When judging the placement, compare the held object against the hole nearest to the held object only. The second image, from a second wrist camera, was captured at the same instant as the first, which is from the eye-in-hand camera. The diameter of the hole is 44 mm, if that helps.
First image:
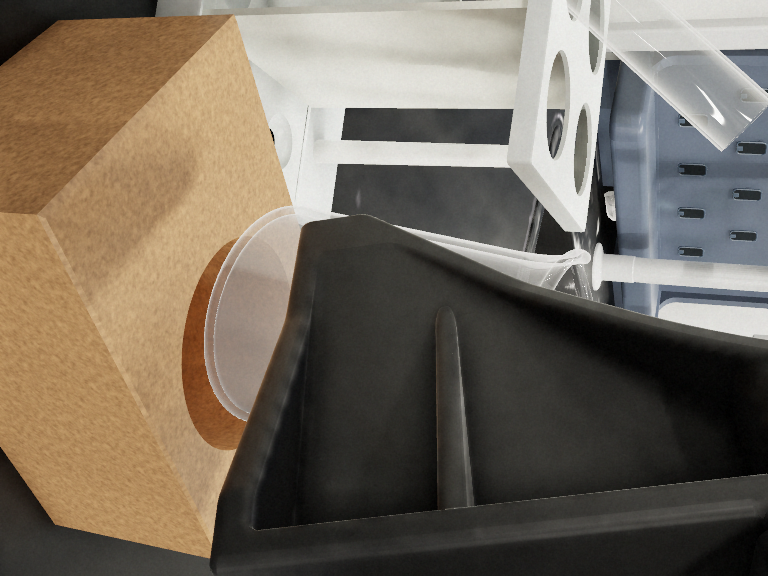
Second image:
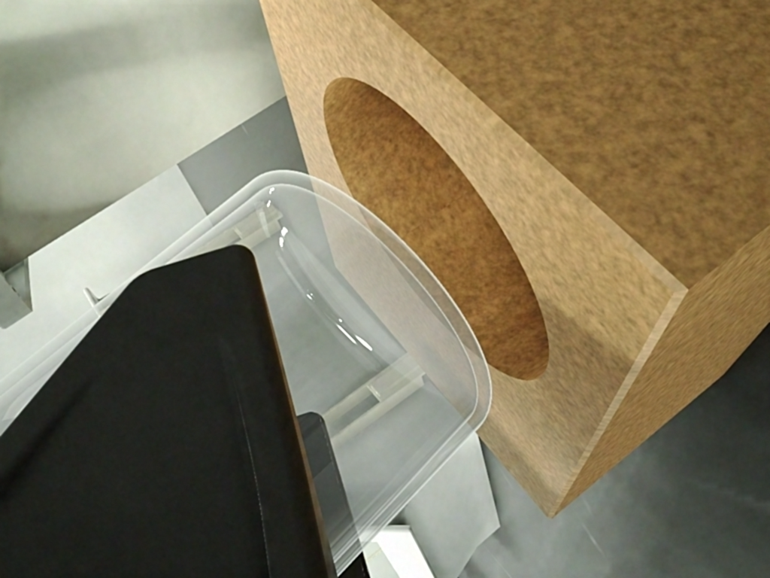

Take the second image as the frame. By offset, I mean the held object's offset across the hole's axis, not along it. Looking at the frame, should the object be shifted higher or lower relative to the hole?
Higher
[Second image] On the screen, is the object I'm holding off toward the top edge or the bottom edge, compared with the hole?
bottom
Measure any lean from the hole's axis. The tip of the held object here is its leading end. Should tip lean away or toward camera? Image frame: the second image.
toward
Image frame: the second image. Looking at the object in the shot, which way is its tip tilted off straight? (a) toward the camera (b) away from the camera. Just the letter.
b
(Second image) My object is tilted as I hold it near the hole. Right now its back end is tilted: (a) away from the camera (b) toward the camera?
b
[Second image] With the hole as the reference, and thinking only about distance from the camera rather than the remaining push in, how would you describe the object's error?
Further from the camera than the target
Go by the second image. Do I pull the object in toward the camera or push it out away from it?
Pull it in toward the camera, 8.3 mm.
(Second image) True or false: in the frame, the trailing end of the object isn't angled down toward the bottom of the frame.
False
